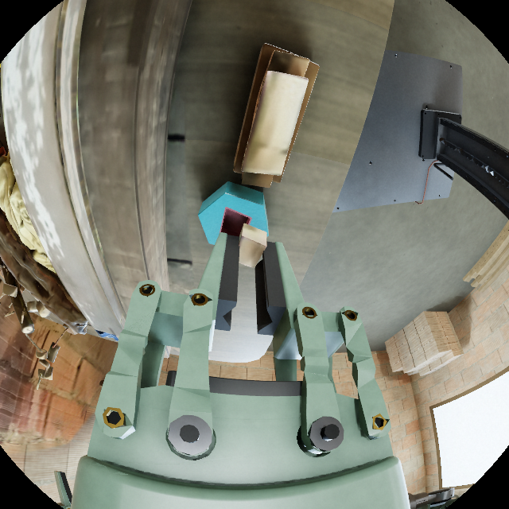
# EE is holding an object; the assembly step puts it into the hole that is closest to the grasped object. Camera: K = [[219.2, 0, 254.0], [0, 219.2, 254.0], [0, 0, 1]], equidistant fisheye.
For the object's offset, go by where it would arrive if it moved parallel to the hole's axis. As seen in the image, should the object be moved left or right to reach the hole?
Left

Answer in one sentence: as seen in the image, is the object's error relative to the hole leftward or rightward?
Its error is rightward.

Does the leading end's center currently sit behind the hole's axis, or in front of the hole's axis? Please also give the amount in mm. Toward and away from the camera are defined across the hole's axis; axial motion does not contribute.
In front, 3 mm

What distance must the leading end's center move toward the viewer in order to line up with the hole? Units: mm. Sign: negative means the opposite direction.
-3

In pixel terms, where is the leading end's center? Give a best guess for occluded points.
(249, 239)

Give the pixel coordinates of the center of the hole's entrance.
(233, 225)

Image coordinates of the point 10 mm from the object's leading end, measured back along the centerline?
(249, 250)

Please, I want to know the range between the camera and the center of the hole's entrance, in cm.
14.4 cm

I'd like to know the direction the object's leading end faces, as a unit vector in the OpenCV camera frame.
[0.01, -0.71, 0.70]

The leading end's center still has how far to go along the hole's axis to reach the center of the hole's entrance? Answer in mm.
16 mm

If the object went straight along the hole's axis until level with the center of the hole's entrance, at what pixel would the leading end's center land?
(250, 223)
